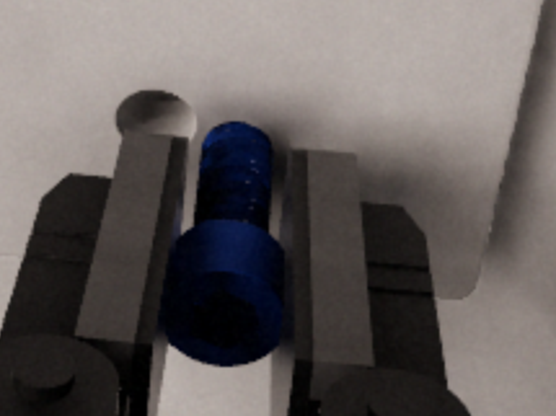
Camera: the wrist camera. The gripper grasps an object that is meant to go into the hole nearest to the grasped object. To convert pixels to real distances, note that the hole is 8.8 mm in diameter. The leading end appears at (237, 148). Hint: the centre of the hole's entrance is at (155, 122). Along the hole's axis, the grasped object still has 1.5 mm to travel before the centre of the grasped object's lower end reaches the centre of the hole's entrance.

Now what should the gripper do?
Tilt the object's tail end 4 degrees farther from the camera, pivoting on its leading end. Shift the object 9.4 mm left and 1.1 mm closer to the camera. Then push it straight in.
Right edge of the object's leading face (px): (273, 152)
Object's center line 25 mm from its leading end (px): (225, 298)
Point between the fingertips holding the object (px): (228, 254)
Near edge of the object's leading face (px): (241, 118)
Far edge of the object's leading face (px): (233, 176)
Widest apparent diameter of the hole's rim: 79 px
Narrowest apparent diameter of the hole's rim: 61 px
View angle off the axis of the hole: 39 degrees
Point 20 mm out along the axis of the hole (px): (137, 245)
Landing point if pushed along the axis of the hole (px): (238, 139)
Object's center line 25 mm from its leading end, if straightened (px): (224, 310)
